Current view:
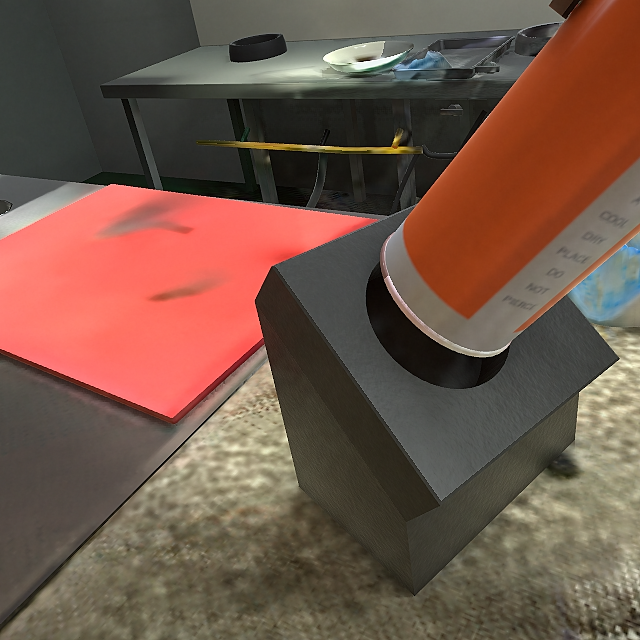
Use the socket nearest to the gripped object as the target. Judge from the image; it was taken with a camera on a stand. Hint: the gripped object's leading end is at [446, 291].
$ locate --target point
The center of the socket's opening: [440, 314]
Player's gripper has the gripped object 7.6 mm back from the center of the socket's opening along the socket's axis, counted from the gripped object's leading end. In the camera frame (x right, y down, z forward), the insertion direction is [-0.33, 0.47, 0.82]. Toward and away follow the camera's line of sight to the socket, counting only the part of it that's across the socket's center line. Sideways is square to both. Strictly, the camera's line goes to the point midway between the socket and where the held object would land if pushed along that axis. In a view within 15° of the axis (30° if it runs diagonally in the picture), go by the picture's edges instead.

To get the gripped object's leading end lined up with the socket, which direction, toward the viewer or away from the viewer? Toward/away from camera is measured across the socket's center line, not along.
toward
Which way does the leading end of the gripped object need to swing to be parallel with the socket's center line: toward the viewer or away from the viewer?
away
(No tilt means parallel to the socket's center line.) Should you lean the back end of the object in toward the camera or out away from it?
toward
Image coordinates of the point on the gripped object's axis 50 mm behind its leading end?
[529, 206]
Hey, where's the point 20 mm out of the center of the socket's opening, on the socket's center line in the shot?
[464, 289]
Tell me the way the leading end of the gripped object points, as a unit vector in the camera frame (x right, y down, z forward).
[-0.47, 0.59, 0.66]
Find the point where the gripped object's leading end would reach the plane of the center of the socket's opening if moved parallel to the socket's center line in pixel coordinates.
[437, 300]
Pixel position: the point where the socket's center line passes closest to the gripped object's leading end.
[449, 305]
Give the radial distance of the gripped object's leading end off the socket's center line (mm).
6 mm
